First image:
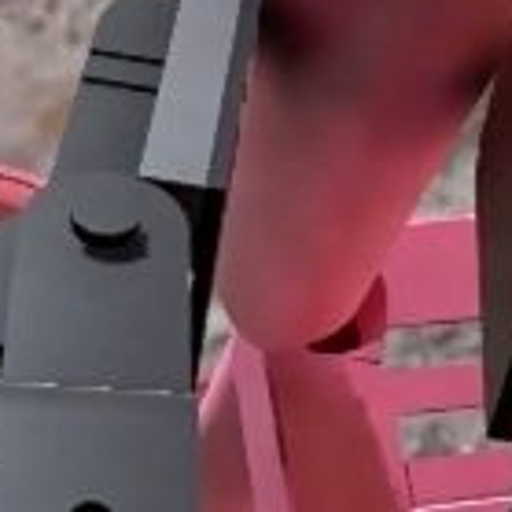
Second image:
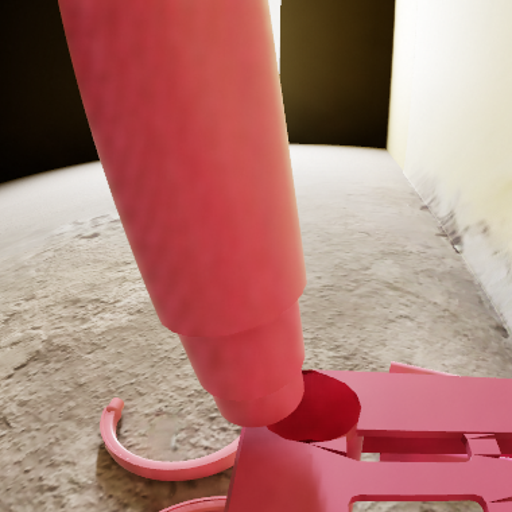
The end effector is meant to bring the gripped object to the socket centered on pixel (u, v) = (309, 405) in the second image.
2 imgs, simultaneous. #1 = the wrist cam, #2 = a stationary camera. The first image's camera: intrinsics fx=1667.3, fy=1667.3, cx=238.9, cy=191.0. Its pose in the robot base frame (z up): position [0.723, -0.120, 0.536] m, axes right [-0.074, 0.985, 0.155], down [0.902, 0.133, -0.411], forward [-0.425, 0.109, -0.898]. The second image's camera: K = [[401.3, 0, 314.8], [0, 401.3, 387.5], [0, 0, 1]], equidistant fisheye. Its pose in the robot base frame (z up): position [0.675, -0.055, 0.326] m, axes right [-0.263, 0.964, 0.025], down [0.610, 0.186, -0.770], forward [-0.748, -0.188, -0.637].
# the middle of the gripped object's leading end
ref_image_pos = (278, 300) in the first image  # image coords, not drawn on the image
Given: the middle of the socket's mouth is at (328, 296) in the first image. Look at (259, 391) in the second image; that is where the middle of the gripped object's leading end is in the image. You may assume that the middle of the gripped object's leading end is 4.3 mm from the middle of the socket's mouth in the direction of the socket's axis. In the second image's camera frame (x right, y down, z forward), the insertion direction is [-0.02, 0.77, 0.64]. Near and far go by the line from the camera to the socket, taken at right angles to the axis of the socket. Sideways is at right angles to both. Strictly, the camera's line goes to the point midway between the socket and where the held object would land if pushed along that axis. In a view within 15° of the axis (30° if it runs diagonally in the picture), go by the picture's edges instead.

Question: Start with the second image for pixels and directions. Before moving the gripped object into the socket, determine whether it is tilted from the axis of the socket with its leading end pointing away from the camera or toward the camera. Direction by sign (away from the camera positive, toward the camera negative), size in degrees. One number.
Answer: 6.6
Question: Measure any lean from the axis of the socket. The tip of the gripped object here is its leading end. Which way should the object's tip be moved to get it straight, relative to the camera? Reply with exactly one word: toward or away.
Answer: toward
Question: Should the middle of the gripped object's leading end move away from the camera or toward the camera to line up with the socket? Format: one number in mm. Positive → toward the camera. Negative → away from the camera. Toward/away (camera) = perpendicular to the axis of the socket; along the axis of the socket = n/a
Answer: -0.2
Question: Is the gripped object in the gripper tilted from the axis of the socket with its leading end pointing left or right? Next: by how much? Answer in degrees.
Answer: 7.7° right
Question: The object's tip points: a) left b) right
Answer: b
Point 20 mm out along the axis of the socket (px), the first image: (353, 253)
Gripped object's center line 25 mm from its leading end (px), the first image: (290, 265)
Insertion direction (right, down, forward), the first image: [-0.15, 0.41, 0.90]
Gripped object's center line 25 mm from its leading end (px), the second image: (229, 285)
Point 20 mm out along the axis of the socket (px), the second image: (311, 321)
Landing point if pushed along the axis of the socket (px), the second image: (260, 407)
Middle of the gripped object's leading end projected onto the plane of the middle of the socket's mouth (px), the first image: (273, 309)
